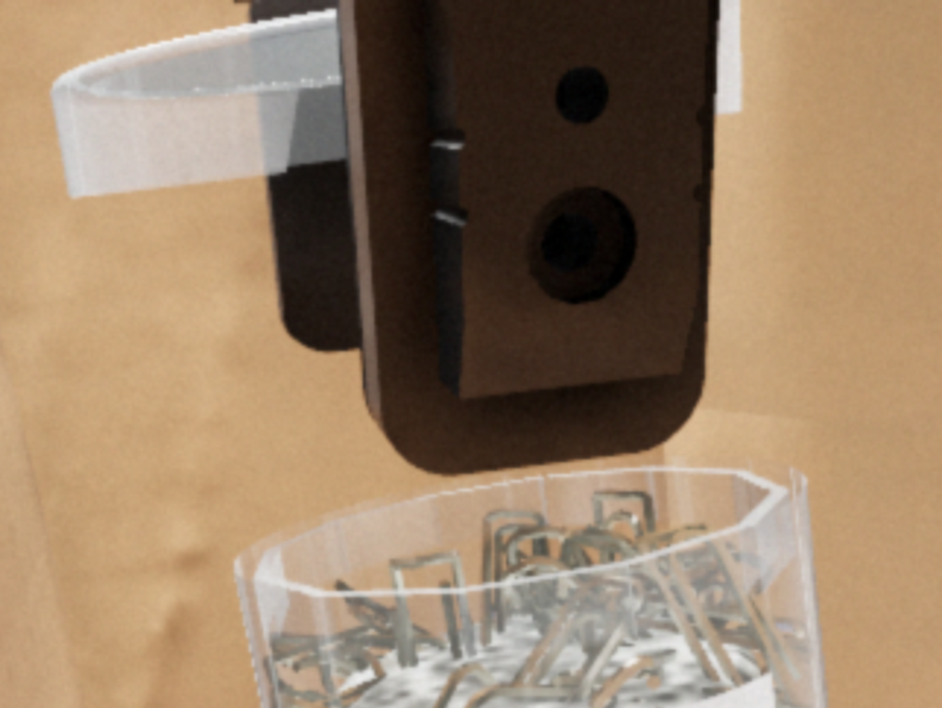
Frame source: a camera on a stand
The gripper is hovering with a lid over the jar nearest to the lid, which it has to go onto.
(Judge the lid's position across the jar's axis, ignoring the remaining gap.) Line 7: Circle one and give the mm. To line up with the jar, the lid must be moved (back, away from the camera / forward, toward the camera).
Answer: Back, away from the camera, 4.6 mm
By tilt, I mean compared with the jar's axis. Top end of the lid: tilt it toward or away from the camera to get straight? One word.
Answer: away
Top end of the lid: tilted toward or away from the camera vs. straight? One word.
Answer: toward
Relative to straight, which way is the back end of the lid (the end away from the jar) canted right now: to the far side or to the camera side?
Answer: Camera side
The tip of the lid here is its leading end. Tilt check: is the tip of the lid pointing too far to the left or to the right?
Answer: left
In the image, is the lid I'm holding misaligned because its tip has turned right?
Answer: No
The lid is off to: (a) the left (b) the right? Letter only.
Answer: a
